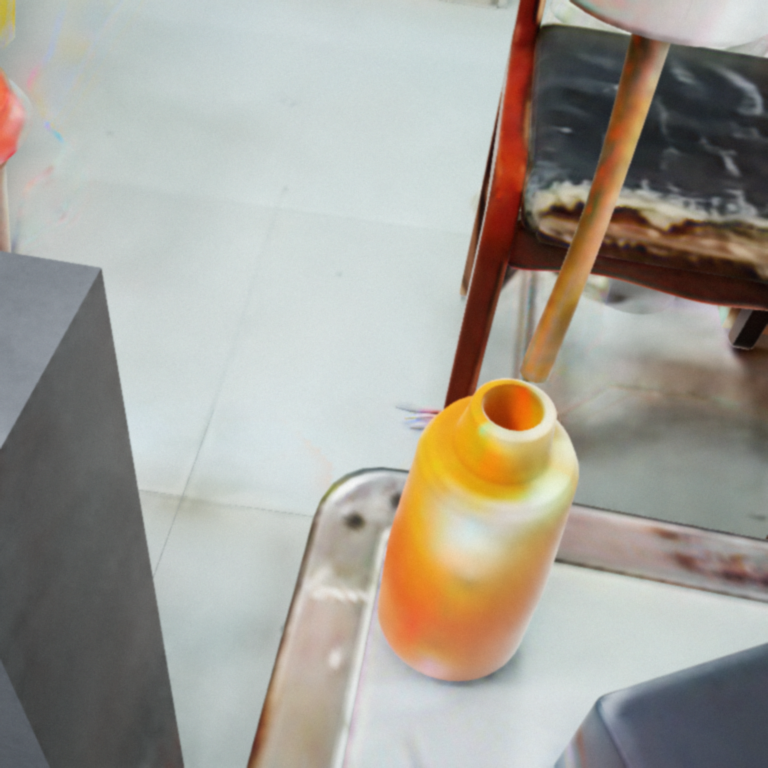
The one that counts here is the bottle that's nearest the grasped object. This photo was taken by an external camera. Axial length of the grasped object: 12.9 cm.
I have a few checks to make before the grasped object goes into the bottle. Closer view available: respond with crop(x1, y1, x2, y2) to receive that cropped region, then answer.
crop(440, 260, 650, 470)
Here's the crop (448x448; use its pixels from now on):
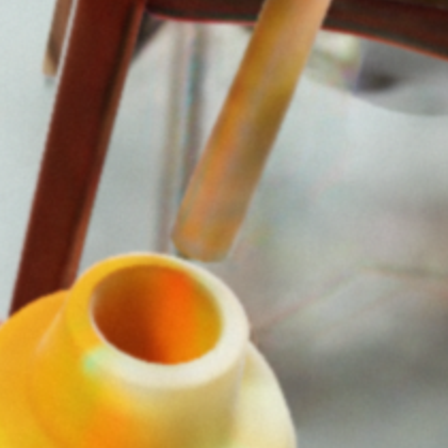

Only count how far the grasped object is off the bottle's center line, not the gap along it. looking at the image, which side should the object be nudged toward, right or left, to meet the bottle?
left

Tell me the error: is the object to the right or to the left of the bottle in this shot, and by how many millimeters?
To the right, 2.1 millimeters

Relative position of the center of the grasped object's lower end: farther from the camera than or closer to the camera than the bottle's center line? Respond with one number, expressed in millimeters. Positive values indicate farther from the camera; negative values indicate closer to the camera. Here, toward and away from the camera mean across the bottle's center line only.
-0.6

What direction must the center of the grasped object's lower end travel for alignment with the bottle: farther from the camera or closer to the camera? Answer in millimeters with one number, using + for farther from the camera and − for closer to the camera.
0.6
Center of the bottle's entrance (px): (157, 314)
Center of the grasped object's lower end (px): (200, 245)
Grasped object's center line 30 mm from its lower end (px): (277, 30)
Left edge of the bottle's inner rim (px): (93, 295)
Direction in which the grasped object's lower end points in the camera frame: [-0.12, 0.67, 0.74]

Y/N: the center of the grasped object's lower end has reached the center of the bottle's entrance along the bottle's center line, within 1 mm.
No
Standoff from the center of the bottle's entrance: 12.6 mm
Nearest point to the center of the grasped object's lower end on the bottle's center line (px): (181, 236)
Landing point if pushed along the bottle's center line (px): (175, 324)
